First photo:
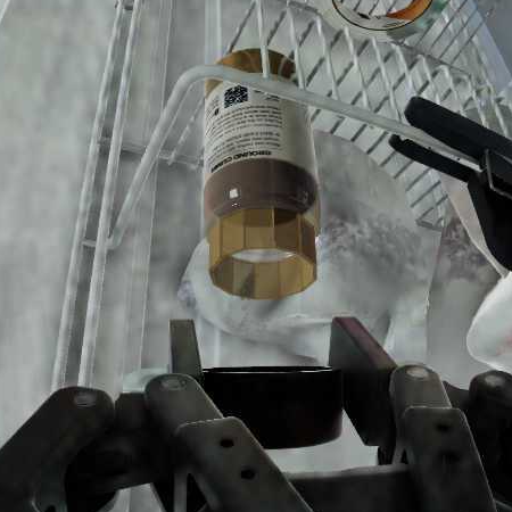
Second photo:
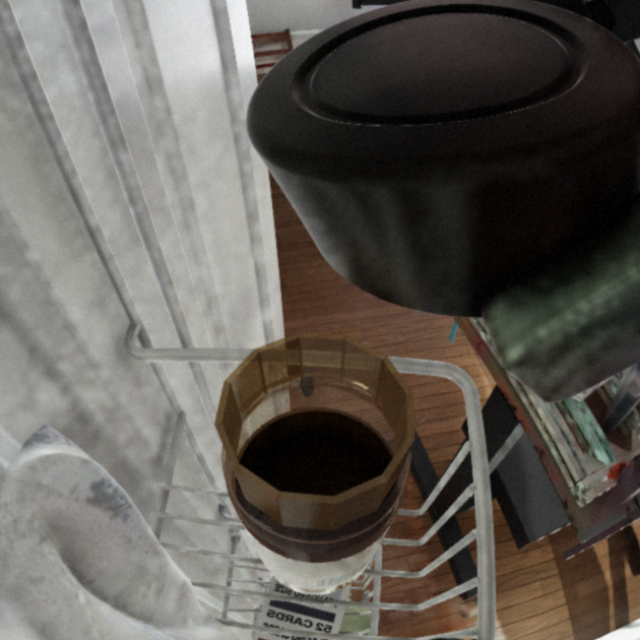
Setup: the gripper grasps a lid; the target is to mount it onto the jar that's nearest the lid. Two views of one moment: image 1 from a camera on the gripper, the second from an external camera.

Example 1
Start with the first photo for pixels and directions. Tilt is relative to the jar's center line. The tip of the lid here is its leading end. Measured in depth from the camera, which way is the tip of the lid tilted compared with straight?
Toward the camera
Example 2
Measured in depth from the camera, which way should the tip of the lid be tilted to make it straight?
Away from the camera
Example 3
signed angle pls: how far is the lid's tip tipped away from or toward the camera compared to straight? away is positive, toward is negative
-23°
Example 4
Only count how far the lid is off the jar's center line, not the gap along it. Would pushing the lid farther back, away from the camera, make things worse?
No
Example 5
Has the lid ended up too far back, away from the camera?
No
